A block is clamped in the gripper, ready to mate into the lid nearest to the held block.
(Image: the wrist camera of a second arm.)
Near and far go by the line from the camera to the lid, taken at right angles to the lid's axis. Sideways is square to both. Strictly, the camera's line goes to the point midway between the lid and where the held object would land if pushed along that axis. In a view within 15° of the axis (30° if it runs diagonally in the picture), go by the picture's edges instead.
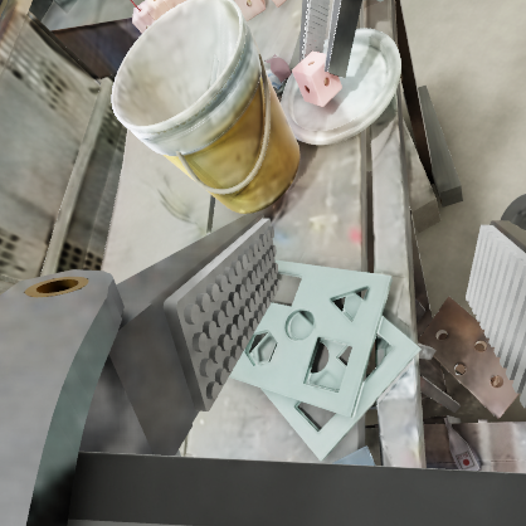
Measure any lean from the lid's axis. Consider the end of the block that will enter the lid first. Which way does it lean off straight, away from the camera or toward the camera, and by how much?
Toward the camera, 10°
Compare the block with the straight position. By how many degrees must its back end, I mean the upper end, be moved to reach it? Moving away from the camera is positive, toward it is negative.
-10°
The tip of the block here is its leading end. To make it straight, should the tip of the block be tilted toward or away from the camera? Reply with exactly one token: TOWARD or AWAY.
AWAY
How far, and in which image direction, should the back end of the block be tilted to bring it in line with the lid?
6° to the left
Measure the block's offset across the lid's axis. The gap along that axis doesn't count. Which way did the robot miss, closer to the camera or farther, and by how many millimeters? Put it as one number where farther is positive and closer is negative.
-12.2 mm
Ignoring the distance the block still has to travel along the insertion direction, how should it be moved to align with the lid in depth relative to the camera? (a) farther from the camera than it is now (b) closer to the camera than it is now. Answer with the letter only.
a
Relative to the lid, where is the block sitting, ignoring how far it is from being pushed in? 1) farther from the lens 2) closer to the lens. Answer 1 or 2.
2
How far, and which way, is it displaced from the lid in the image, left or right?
16.6 mm left
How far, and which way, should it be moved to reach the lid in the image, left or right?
16.6 mm right
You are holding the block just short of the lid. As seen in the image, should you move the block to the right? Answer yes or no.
Yes
